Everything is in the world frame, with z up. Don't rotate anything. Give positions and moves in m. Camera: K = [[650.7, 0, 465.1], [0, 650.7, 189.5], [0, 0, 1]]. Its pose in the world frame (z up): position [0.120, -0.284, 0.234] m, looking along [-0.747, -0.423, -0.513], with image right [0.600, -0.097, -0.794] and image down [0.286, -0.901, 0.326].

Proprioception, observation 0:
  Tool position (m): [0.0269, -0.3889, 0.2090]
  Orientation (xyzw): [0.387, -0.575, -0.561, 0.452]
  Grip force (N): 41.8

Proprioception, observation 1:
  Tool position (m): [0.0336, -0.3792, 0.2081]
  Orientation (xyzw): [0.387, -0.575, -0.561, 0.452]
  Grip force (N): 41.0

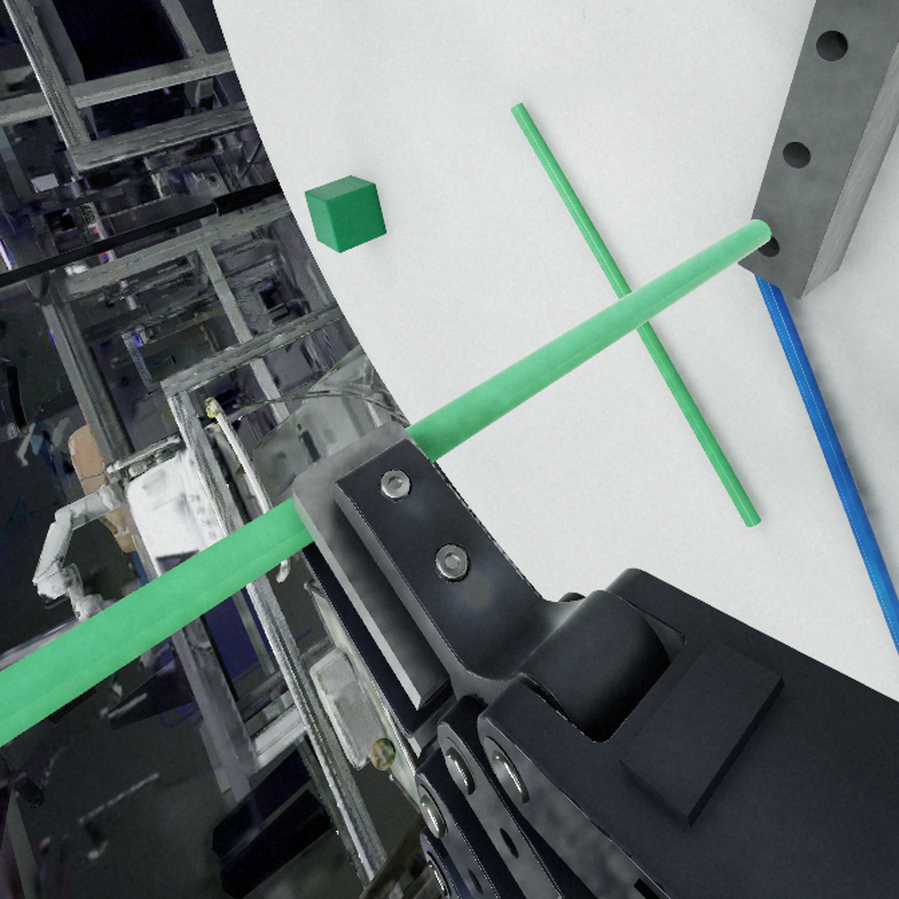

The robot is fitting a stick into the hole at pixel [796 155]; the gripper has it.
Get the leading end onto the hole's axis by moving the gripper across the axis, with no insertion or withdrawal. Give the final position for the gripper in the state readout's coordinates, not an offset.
[0.0257, -0.3665, 0.2081]
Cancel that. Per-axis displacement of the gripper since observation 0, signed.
[0.0067, 0.0097, -0.0009]
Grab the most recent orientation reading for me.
[0.387, -0.575, -0.561, 0.452]
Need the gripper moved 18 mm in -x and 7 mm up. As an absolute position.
[0.0156, -0.3792, 0.2151]
